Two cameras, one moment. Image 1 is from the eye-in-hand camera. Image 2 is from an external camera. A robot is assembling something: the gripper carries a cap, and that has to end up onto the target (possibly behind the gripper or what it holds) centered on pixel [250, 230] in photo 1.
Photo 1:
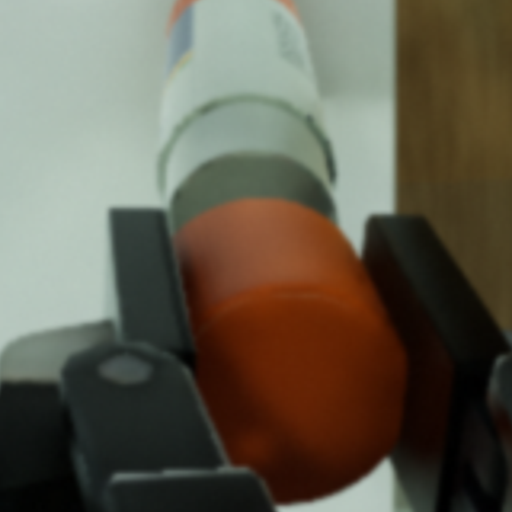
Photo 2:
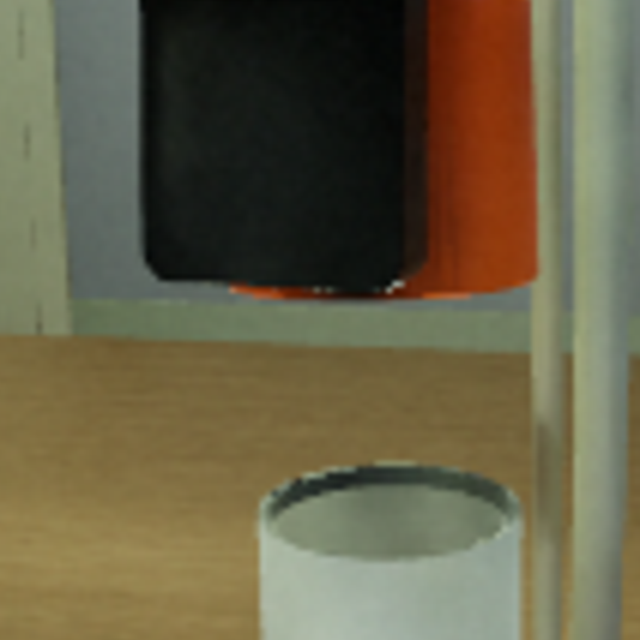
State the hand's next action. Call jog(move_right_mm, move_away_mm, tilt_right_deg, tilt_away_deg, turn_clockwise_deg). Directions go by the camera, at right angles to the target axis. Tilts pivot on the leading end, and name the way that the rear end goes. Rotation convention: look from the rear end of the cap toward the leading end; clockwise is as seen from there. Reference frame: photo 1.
jog(0.2, 0.3, -6, 1, 0)
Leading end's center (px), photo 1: (255, 300)
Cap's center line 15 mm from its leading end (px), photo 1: (273, 356)
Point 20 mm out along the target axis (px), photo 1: (256, 296)
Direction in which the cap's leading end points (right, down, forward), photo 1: [0.00, -0.33, 0.94]
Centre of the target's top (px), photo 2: (389, 508)
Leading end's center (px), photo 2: (381, 279)
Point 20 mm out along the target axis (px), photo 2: (385, 296)
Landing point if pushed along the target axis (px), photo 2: (385, 508)
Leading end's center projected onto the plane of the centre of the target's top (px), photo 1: (249, 228)
